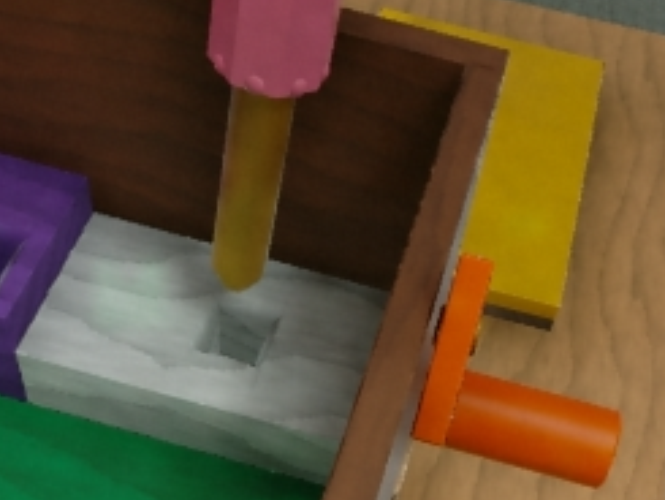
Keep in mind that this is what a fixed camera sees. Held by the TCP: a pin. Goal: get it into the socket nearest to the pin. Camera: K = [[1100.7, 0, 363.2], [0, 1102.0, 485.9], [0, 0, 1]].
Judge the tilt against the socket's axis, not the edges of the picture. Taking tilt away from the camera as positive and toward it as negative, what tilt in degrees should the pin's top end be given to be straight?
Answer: -5°
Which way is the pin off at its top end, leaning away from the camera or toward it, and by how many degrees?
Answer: Away from the camera, 5°
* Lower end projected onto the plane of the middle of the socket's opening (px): [235, 332]
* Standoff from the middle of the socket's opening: 8.9 mm
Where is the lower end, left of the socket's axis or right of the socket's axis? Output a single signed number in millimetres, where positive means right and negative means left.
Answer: -0.2
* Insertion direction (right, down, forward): [-0.11, 0.52, 0.85]
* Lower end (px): [235, 283]
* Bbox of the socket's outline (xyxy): [194, 298, 278, 364]
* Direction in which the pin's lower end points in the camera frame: [-0.20, 0.58, 0.79]
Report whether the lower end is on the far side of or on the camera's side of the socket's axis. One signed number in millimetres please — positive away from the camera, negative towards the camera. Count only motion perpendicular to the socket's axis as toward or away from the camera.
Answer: -0.3
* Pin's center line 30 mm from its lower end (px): [269, 56]
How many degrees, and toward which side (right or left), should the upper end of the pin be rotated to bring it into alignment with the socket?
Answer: 6° to the left
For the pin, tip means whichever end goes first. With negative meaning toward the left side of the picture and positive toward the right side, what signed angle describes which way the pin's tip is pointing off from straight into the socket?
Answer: -6°
